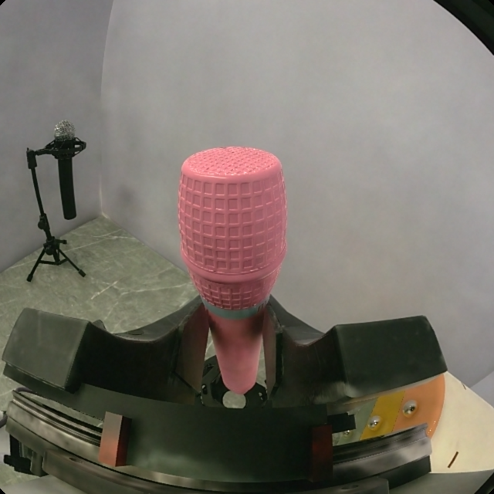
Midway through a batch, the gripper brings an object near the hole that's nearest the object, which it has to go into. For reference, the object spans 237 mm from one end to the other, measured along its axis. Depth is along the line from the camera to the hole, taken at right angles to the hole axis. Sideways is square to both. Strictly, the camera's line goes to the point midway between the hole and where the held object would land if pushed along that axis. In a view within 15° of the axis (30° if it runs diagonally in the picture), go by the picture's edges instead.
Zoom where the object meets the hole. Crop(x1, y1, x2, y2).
crop(190, 350, 290, 450)
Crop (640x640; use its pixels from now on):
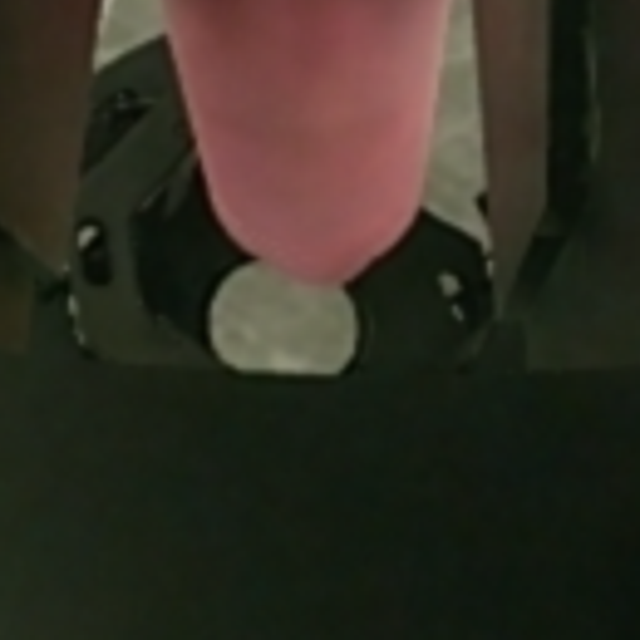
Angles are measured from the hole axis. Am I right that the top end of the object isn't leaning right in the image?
Yes
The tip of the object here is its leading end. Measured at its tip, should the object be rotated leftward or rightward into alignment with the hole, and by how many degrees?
Leftward, 10°
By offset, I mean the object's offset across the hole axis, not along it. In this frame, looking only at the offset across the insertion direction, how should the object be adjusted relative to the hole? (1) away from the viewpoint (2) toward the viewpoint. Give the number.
2
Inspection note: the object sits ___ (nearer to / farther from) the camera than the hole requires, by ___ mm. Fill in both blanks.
Farther from, 6.6 mm
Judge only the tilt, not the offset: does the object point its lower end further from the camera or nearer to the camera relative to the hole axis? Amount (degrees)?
further, 7°
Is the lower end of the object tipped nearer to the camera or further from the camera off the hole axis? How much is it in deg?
further, 7°
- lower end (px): (319, 245)
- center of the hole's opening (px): (285, 320)
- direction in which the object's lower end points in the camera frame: [-0.01, 0.78, 0.63]
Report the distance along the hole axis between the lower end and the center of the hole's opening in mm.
Can't tell exactly at this size: roughly 11 to 41 mm. A closer look would help.
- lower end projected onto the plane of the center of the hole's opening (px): (291, 286)
